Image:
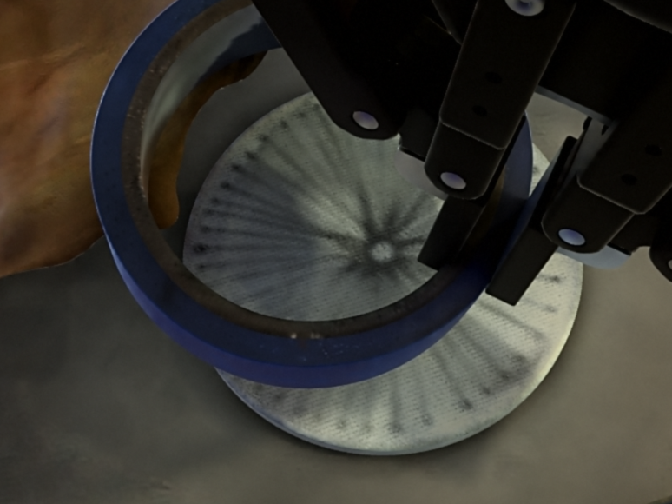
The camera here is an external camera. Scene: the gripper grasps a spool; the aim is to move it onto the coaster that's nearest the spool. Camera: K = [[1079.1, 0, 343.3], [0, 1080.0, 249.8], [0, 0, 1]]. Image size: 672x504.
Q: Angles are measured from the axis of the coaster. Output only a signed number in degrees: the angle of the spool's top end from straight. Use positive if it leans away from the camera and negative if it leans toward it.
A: -4
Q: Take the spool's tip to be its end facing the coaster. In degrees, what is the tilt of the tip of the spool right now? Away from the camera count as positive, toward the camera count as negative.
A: +4°
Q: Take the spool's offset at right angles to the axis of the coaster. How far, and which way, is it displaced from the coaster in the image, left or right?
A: 17 mm left
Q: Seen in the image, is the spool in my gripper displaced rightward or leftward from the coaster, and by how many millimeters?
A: Leftward, 17 mm
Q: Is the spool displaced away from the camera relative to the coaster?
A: Yes
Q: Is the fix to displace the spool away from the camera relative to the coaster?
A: No
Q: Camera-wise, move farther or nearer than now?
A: Nearer
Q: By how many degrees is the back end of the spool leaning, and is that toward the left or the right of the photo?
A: 6°, toward the right.
